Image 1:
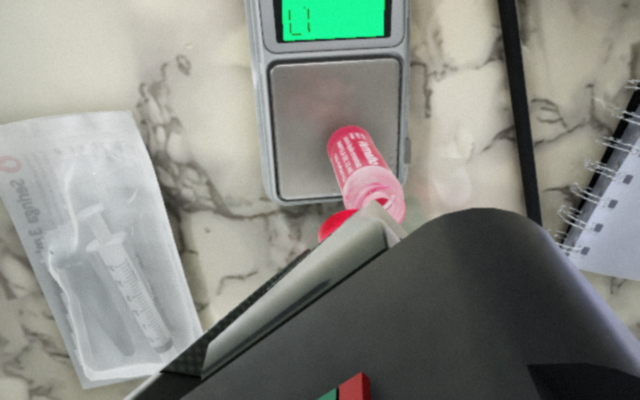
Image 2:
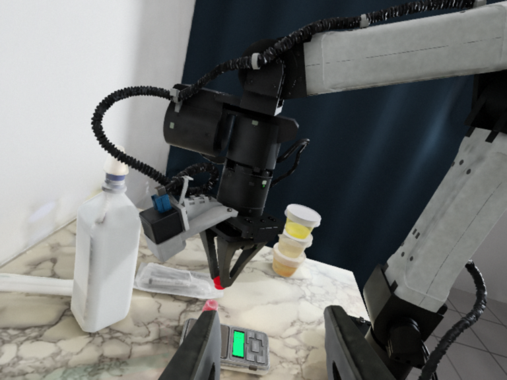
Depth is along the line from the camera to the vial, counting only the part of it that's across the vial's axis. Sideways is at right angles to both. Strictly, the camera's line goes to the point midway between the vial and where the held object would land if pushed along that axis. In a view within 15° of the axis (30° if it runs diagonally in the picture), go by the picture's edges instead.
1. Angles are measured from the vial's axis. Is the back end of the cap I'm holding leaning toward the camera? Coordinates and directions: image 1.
No.
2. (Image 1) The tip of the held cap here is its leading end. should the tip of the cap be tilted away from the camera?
yes
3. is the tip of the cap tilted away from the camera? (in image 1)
no
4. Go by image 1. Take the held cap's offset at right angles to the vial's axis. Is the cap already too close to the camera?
Yes
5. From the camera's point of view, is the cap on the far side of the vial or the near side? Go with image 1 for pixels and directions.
The near side
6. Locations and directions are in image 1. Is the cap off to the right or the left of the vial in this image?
The left
